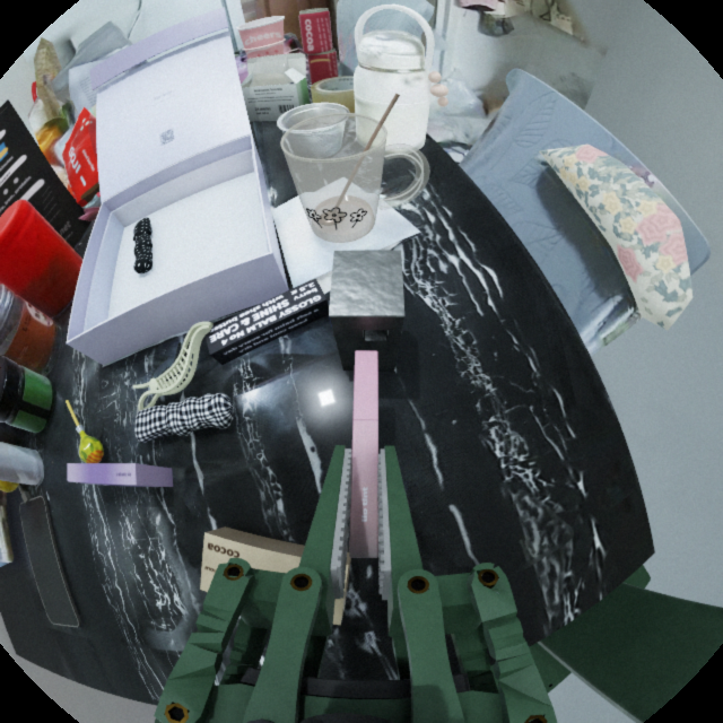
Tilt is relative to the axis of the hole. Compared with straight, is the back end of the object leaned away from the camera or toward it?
Toward the camera
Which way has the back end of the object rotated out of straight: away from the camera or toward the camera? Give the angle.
Toward the camera, 10°
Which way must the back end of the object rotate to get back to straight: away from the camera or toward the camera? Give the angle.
Away from the camera, 10°
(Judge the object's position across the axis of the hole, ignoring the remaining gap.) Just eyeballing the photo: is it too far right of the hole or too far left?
It's too far left.
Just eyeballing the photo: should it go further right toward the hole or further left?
It should go further right.
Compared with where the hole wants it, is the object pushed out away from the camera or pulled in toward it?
Pushed out
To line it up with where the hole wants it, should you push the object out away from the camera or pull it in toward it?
Pull in
